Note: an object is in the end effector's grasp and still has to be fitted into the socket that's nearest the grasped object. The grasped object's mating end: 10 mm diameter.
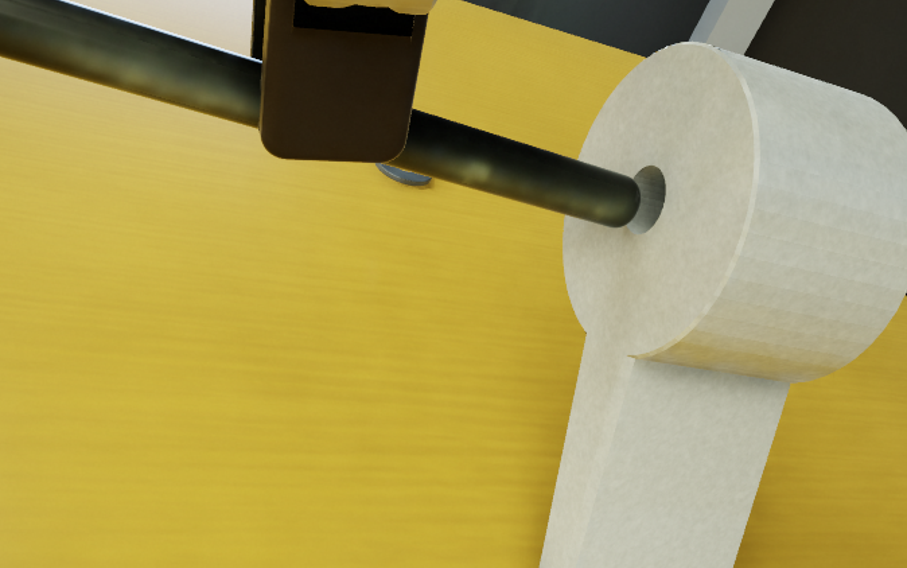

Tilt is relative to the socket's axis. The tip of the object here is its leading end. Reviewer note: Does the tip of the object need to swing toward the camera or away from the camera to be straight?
The tip needs to swing 3° toward the camera.
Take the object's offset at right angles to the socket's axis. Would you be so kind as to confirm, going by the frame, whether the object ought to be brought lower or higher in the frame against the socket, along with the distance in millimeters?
Higher, 2 mm
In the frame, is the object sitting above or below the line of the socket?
Below
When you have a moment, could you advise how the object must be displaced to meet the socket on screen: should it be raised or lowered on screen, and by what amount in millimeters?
Raised, 2 mm
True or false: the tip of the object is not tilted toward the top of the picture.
True
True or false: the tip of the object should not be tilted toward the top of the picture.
False
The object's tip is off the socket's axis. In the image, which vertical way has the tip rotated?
Down
